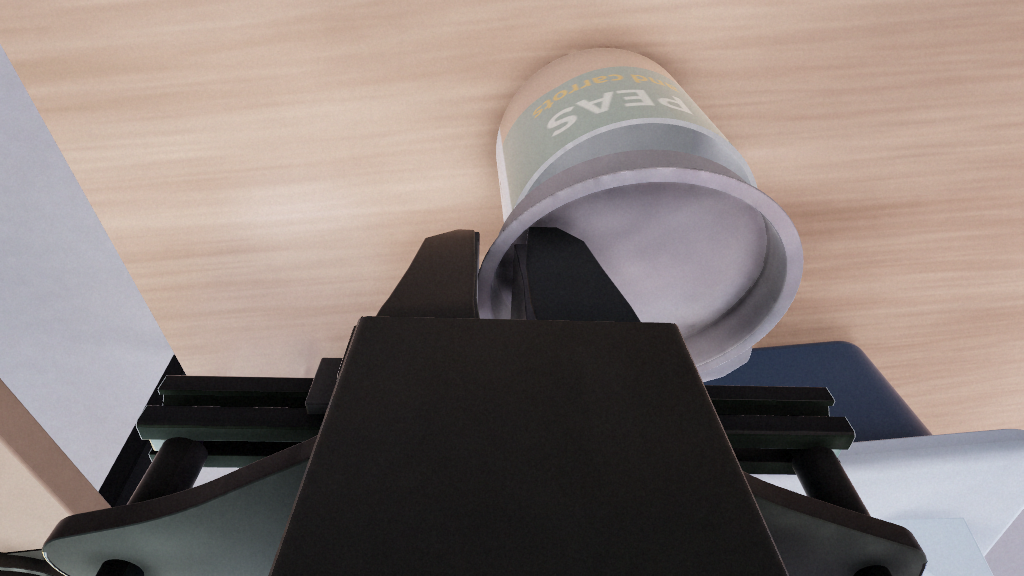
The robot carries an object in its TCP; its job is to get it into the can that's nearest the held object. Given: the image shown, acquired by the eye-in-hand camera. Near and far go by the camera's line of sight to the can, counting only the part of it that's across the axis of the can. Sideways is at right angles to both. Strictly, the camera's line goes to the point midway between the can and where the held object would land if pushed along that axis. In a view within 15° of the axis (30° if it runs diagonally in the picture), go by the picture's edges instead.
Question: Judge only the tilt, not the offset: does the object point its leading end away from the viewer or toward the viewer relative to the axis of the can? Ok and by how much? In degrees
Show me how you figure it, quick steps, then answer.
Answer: If it were straight, the object would be seen about 38° from end-on
It's seen about 46° from end-on
Its back end leans 46 - 38 = 8° away from the viewer, so its leading end points toward the viewer
Final answer: toward, 8°
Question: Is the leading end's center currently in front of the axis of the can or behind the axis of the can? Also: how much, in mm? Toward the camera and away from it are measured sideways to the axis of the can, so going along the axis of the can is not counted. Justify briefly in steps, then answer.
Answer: Leading end at [627, 264], can at [633, 240]
Gap along the axis ≈ 17.7 mm
Pushed straight in, it lands at [611, 222]
Its miss has a component of 24.3 px toward the viewer
Scale that way ≈ 3.34 px/mm
Offset = 24.3 / 3.34 = 7.3 mm
Final answer: in front, 7.3 mm
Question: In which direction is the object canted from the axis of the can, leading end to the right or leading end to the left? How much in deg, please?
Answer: right, 7°
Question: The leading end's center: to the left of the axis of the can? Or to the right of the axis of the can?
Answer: left
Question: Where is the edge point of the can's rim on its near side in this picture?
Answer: [590, 135]
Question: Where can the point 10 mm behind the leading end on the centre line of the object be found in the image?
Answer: [634, 298]
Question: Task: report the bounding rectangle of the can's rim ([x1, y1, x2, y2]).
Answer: [512, 123, 754, 331]
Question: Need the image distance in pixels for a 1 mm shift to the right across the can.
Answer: 4.1
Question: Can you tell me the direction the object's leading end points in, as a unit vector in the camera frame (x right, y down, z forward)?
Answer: [-0.01, -0.73, 0.68]
